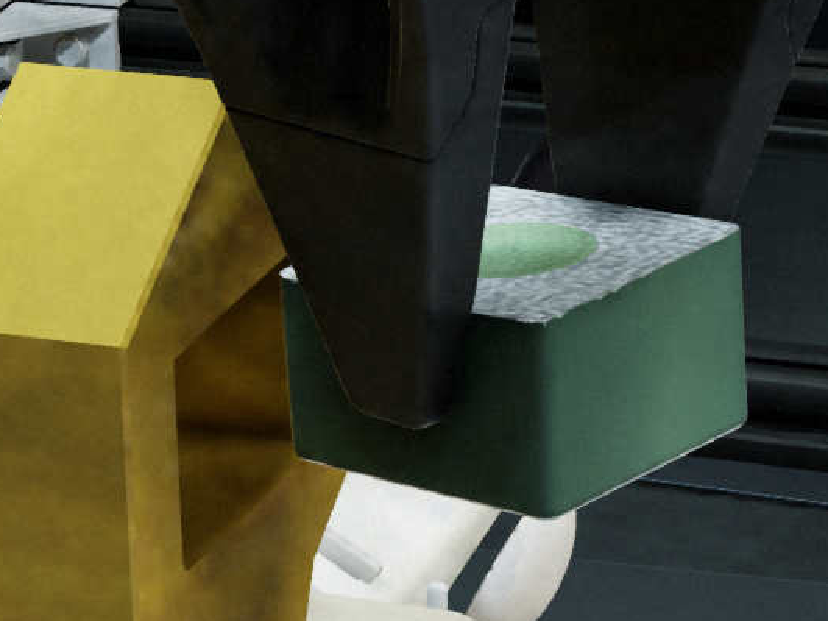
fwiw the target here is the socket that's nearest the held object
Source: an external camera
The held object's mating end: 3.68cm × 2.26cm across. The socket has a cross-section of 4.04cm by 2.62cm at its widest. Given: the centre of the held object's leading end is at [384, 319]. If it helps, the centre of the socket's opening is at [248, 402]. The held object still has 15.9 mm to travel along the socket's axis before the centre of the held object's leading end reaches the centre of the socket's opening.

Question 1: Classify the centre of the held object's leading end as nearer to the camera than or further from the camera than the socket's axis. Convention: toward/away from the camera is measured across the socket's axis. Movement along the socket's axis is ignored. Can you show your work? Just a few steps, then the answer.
Leading end at [384, 319], socket at [248, 402]
Gap along the axis ≈ 15.9 mm
Pushed straight in, it lands at [251, 305]
Its miss has a component of 7.9 px nearer to the camera
Scale that way ≈ 3.24 px/mm
Offset = 7.9 / 3.24 = 2.4 mm
=> nearer
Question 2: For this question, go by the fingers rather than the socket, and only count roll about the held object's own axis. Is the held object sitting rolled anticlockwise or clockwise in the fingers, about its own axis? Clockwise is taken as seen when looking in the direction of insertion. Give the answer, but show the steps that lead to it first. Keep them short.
Across its leading end, its midline runs from [377, 226] to [390, 411]
Square in the fingers, that would run from [383, 224] to [384, 413]
So it's rolled about 6° anticlockwise
=> anticlockwise
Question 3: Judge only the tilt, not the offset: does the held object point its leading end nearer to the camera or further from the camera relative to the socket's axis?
further
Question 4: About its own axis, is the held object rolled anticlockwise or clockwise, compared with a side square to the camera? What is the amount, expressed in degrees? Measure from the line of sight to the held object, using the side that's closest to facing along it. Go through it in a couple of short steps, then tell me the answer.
Across its leading end, its midline runs from [377, 226] to [390, 411]
Square to the camera, that would run from [403, 223] to [364, 415]
So it's rolled about 24° anticlockwise
=> 24° anticlockwise
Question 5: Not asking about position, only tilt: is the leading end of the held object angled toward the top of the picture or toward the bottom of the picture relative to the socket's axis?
up
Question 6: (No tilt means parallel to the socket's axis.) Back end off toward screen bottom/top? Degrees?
Toward screen bottom, 4°
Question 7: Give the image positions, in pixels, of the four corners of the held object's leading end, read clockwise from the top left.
[271, 272], [479, 182], [490, 364], [285, 460]
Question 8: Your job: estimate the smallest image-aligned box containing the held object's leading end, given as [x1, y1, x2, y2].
[271, 182, 490, 460]
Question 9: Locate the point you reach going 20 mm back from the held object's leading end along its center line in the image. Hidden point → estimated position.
[526, 348]
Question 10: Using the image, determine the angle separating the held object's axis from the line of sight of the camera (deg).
52
